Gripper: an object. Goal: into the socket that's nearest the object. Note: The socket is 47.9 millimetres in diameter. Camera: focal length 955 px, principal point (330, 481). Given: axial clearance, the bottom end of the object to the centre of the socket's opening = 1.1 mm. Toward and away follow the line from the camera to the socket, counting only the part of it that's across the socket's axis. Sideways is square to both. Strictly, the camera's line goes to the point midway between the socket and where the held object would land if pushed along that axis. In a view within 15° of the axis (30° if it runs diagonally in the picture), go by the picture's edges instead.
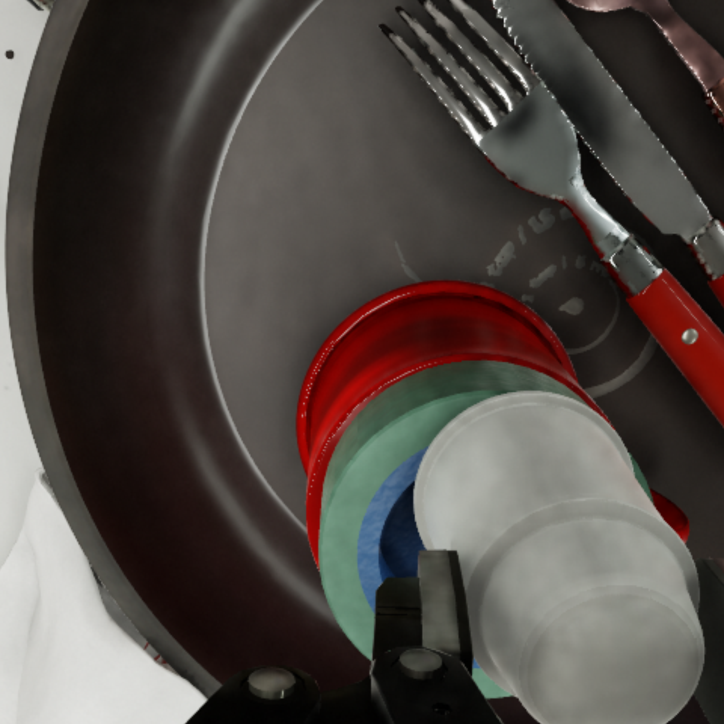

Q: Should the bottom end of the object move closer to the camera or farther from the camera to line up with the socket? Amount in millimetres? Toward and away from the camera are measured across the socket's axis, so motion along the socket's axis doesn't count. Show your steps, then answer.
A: Leading end at (522, 496), socket at (487, 554)
Gap along the axis ≈ 1.1 mm
Pushed straight in, it lands at (521, 494)
Its miss has a component of 44.8 px closer to the camera
Scale that way ≈ 4.22 px/mm
Offset = 44.8 / 4.22 = 10.6 mm
So: Farther, 10.6 mm
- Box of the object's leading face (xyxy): [413, 390, 631, 594]
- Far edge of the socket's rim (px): (523, 643)
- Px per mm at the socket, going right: 4.6
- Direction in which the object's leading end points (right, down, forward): [0.00, -0.35, 0.94]
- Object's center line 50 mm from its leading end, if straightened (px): (574, 605)
